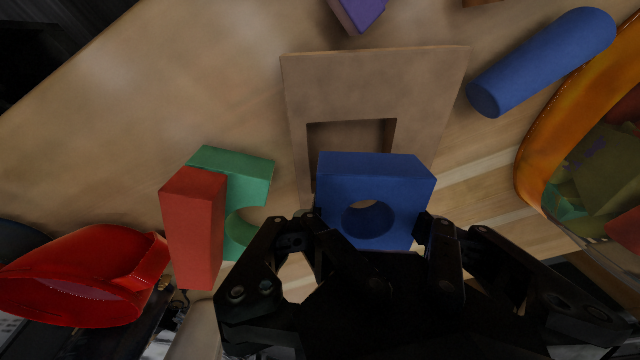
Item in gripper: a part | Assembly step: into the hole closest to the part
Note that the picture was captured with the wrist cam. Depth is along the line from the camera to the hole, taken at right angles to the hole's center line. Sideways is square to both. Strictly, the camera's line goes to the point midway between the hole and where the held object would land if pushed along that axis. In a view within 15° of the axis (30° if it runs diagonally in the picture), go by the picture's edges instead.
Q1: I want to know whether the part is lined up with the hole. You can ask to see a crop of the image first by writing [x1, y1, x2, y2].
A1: [240, 50, 450, 260]
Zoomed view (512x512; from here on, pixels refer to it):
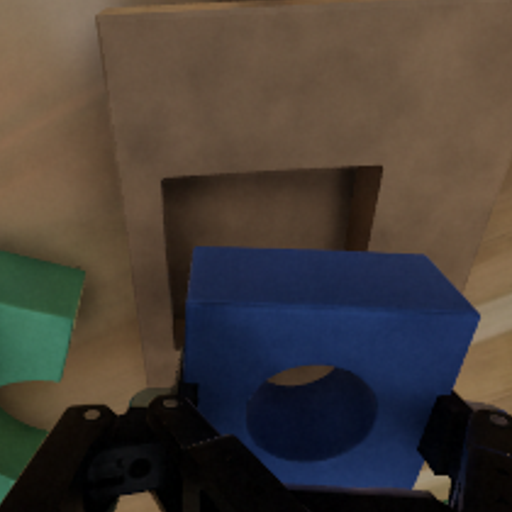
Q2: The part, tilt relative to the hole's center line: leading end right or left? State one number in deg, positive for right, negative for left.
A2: +4
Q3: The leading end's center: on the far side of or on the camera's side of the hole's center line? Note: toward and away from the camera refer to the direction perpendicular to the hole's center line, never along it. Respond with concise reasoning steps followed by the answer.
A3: Leading end at (294, 344), hole at (266, 269)
Gap along the axis ≈ 25.8 mm
Pushed straight in, it lands at (279, 304)
Its miss has a component of 37.4 px away from the camera
Scale that way ≈ 2.05 px/mm
Offset = 37.4 / 2.05 = 18.2 mm
Answer: Far side
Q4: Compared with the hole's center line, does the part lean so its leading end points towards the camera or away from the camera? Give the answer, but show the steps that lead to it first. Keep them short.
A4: If it were straight, the part would be seen about 43° from end-on
It's seen about 36° from end-on
Its rear end leans 43 - 36 = 7° towards the camera, so its leading end points away from the camera
Answer: Away
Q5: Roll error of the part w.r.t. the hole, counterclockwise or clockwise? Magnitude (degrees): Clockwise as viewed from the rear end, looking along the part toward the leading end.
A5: Clockwise, 3°
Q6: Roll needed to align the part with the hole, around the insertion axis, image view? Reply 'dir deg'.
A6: ccw 3
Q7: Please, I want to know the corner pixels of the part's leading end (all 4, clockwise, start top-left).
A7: (191, 244), (428, 252), (375, 425), (189, 417)
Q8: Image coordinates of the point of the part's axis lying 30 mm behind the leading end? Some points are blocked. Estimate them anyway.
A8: (307, 400)
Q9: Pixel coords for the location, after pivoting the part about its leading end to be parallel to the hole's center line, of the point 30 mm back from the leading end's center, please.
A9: (316, 406)
